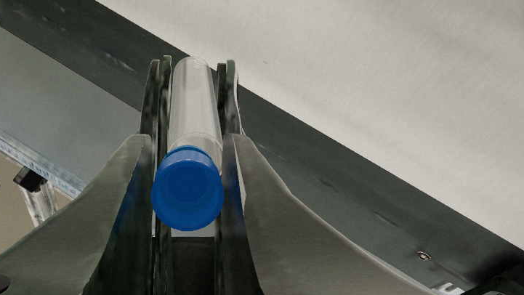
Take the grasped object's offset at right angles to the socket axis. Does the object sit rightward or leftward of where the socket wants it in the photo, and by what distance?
Leftward, 1.8 mm

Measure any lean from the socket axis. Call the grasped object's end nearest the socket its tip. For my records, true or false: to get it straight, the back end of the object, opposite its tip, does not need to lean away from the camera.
False

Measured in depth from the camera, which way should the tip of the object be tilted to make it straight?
Toward the camera

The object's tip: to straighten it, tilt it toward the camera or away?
Toward, by 5.7°.
